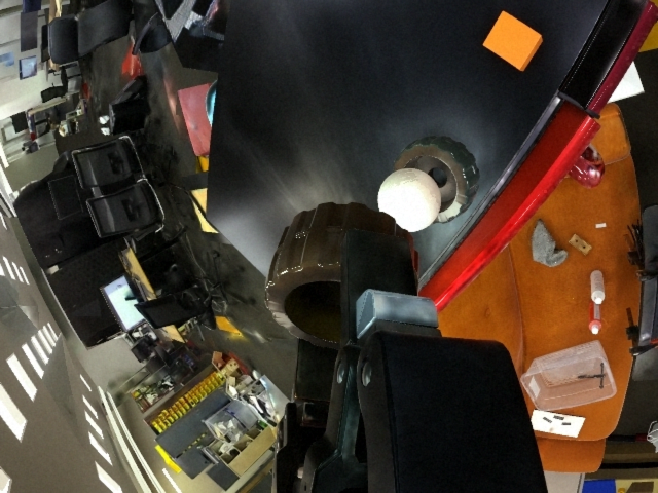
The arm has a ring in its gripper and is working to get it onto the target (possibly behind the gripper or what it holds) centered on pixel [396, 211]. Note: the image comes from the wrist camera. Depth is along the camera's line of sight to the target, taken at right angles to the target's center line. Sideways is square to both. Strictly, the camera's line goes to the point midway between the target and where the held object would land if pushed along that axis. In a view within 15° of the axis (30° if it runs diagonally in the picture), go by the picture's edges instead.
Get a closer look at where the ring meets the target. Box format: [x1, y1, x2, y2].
[240, 170, 450, 380]
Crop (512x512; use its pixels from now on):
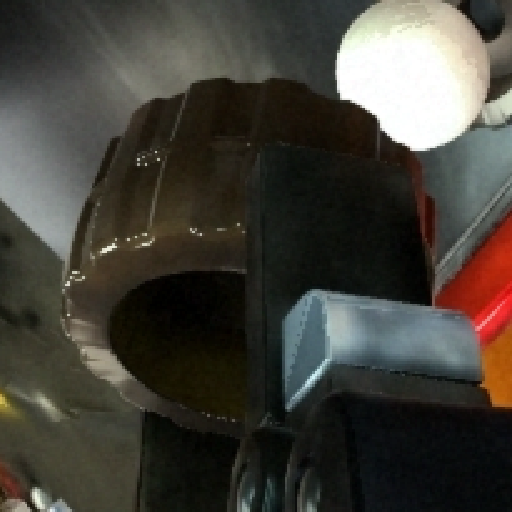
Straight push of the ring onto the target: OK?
Not yet. Swing the ring's back end 27 degrees up in the image and 7 degrees away from the camera, pivoting on its leading end. Shift the ring 2.3 mm up in the image and 4.4 mm toward the camera. Then guide it straight on.
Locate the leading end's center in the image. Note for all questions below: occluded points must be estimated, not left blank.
[264, 212]
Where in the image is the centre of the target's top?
[381, 99]
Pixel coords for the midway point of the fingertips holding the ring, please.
[252, 272]
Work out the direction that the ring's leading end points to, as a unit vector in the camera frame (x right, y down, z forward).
[0.18, -0.68, 0.71]
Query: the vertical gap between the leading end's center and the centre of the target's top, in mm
46.6 mm
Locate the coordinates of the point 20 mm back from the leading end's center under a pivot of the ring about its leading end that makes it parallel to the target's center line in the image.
[198, 268]
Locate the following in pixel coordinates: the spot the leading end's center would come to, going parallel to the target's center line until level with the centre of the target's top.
[375, 117]
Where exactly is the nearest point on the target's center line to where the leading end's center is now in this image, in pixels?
[269, 191]
